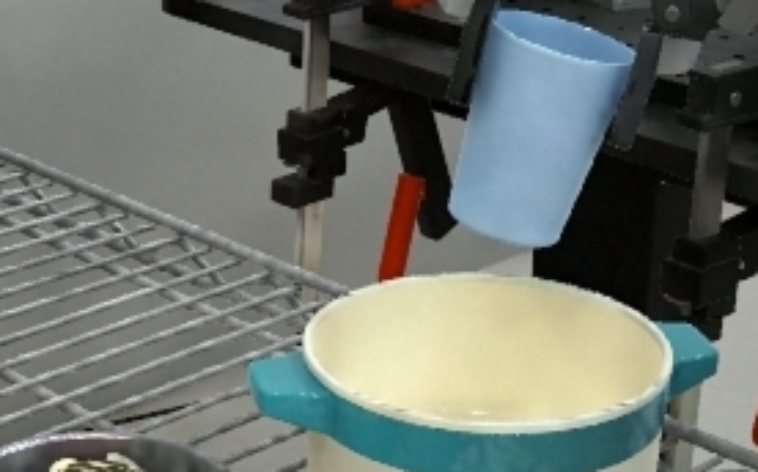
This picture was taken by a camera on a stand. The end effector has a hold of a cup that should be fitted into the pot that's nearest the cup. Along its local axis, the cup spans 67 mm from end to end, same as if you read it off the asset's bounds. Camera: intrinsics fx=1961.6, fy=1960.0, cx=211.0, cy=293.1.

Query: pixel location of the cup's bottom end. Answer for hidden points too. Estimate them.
[502, 224]
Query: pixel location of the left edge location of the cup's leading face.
[447, 208]
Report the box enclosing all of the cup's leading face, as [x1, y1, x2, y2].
[447, 201, 557, 249]
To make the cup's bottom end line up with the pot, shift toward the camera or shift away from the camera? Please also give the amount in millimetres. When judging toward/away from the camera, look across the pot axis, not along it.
Can't tell exactly from this view: somewhere between 8.0 mm toward and 2.0 mm away. I'd look again from closer, or from another side.
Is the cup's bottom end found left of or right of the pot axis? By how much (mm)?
3.0 mm right
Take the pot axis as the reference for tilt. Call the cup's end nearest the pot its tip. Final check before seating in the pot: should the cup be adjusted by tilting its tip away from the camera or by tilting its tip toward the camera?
It should be adjusted by tilting its tip 2° away from the camera.
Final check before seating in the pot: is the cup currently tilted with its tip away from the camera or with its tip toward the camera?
It is tilted with its tip 2° toward the camera.
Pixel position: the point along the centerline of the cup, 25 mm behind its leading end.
[525, 156]
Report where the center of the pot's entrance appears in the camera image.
[486, 342]
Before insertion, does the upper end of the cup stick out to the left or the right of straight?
right
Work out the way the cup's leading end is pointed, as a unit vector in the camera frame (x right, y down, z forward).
[-0.24, 0.89, 0.38]
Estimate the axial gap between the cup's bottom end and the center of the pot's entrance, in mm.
40.6
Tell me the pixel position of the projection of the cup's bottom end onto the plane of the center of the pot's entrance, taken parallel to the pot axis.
[495, 335]
